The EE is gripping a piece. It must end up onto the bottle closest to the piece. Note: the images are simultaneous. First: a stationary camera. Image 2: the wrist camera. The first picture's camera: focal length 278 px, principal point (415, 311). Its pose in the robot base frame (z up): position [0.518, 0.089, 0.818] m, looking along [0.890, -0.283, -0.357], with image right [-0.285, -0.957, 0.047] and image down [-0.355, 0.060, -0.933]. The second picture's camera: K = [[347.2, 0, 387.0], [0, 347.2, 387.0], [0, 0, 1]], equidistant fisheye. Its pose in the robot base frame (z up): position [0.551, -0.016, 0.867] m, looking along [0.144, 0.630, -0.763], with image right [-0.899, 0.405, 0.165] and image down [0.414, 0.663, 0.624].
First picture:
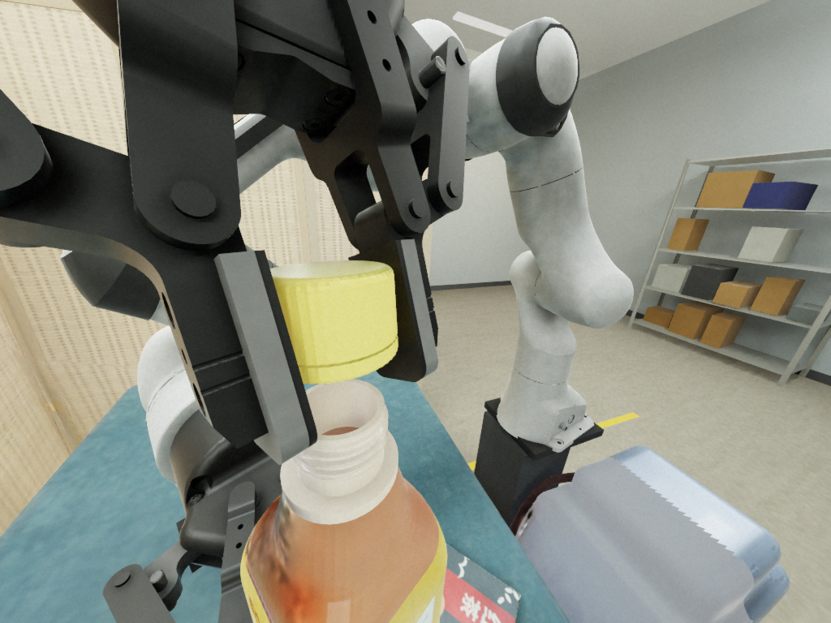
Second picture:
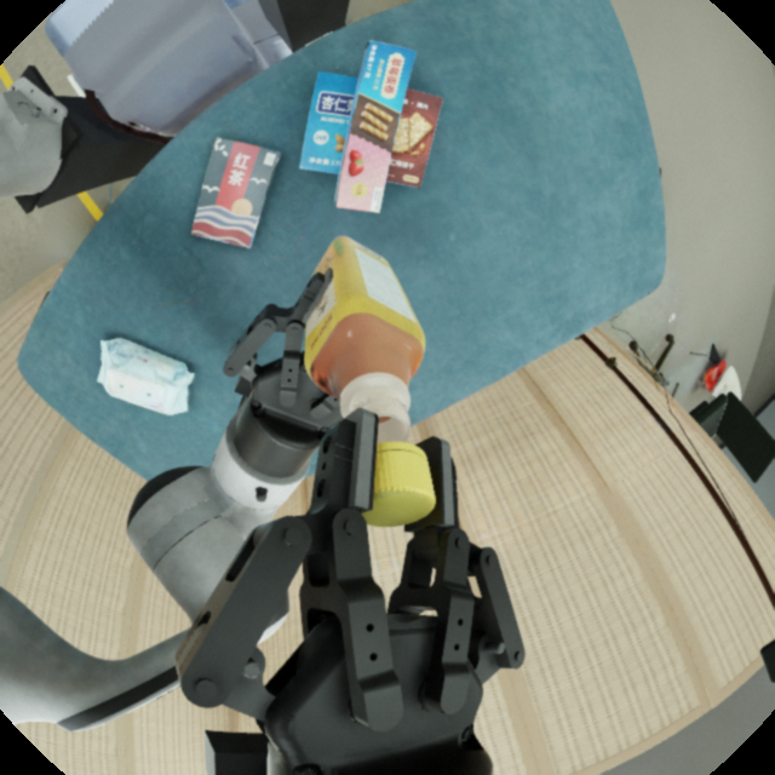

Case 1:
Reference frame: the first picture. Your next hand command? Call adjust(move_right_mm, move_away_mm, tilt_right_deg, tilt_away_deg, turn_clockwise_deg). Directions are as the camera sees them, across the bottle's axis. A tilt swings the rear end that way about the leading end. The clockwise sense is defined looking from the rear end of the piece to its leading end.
adjust(-0.3, 0.1, 3, -5, 0)
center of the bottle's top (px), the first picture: (339, 404)
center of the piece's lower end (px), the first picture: (337, 352)
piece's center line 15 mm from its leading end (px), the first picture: (330, 294)
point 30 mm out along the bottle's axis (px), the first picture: (332, 301)
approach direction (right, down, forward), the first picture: [-0.05, 0.93, 0.36]
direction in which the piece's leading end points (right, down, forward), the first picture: [0.02, 0.95, 0.30]
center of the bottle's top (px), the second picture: (381, 434)
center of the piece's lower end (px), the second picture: (388, 464)
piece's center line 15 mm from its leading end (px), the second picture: (392, 497)
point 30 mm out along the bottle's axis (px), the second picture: (394, 492)
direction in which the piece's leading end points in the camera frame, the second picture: [-0.11, -0.69, 0.72]
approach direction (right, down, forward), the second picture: [-0.17, -0.62, 0.76]
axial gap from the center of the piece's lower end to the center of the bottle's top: 16.4 mm
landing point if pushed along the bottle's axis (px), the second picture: (381, 434)
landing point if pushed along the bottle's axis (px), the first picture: (340, 405)
